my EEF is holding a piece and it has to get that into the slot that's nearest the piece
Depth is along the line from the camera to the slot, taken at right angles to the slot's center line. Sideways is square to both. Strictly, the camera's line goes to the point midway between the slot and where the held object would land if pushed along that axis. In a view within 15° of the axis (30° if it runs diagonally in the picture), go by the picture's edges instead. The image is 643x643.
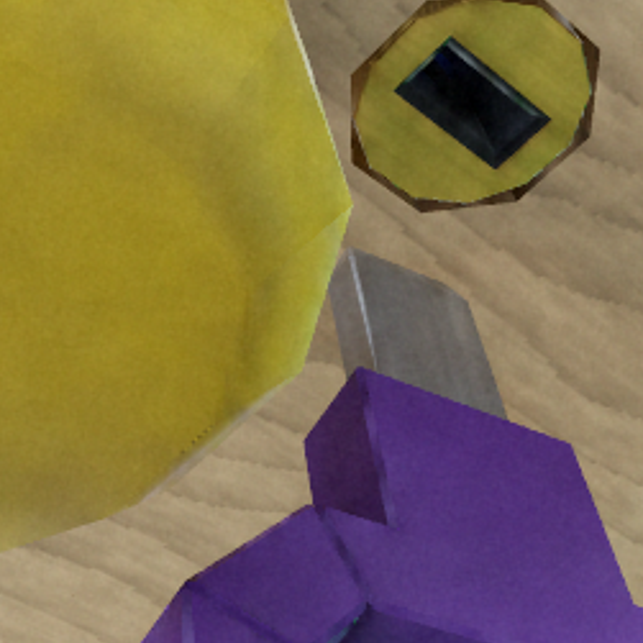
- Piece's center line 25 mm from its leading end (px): (479, 587)
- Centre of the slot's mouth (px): (472, 106)
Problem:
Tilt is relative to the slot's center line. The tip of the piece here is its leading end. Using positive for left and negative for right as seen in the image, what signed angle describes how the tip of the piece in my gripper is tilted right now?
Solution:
-2°
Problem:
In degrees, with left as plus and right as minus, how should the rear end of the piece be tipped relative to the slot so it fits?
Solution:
-2°
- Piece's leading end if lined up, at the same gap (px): (545, 253)
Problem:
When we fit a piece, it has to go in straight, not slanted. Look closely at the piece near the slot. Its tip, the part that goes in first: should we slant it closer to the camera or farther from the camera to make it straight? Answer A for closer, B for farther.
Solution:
A
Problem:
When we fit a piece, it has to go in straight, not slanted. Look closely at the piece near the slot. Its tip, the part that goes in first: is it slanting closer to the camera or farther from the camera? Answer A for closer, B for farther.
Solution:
B
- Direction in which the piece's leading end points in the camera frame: [-0.12, -0.53, 0.84]
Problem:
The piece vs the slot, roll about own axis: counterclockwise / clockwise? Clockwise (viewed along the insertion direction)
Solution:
Counterclockwise
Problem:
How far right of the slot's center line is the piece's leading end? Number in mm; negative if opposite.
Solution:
-9.5
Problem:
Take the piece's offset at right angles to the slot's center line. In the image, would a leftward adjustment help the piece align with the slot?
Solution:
No
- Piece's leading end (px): (392, 271)
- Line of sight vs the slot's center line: 37 degrees
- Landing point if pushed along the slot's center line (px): (340, 119)
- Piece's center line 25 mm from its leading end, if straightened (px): (504, 601)
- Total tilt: 4 degrees
